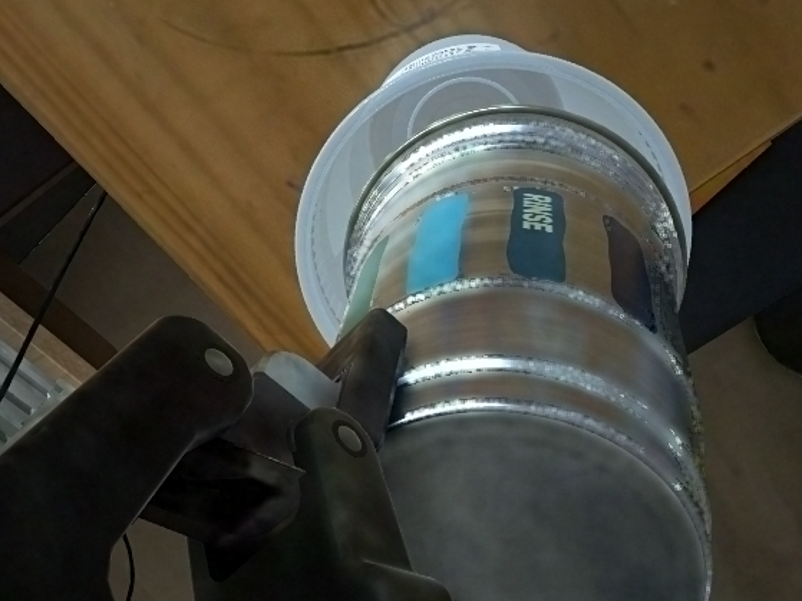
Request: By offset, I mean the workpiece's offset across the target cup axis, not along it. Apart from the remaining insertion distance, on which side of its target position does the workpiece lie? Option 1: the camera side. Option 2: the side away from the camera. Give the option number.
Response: 2
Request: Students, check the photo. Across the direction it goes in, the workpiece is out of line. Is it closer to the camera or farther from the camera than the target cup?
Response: Farther
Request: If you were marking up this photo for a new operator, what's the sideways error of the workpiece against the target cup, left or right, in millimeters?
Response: Right, 4.1 mm
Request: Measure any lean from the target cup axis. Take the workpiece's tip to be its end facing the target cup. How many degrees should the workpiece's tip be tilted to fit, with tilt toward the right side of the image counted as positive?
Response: -6°
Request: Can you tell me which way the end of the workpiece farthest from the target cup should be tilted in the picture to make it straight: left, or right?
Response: Right
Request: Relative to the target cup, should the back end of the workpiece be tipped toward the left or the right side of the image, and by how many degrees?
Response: Toward the right side, 6 degrees
